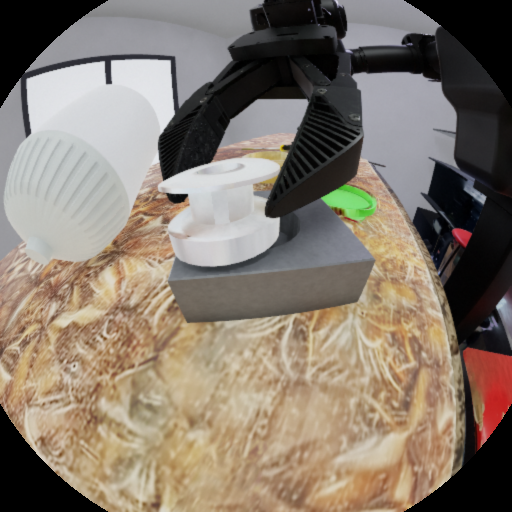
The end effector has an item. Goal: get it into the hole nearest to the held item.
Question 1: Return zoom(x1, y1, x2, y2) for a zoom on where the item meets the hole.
zoom(70, 110, 320, 360)
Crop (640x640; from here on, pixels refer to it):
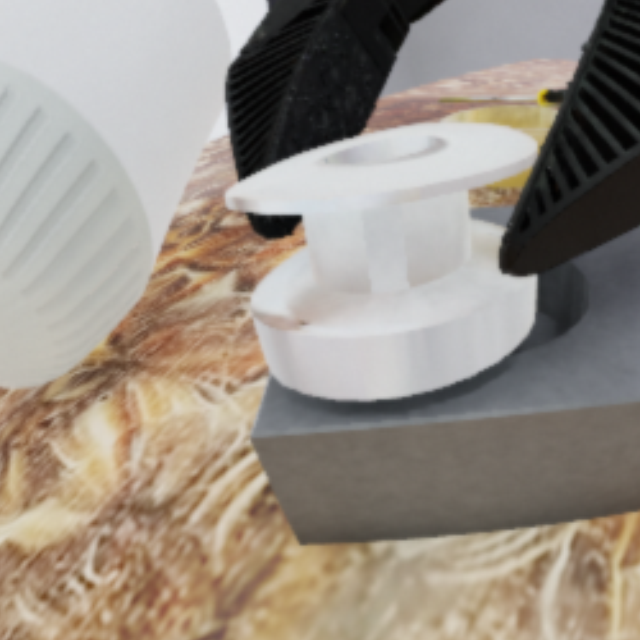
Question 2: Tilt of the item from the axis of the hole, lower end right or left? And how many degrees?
0.3° left
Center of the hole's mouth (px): [465, 288]
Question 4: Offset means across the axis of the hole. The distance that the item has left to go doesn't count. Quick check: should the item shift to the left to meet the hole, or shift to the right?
It should shift to the right.
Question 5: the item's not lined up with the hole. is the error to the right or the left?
to the left
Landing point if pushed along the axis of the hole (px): [396, 326]
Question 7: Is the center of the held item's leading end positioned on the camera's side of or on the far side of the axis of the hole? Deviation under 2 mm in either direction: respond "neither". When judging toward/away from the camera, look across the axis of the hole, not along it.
Camera's side
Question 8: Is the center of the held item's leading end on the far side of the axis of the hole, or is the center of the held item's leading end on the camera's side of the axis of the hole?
Camera's side
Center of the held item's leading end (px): [394, 309]
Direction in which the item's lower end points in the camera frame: [0.03, 0.79, 0.61]
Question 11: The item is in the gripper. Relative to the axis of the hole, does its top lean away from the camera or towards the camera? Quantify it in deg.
0.0°
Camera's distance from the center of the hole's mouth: 11.3 cm
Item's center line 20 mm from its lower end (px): [382, 210]
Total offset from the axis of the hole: 20 mm
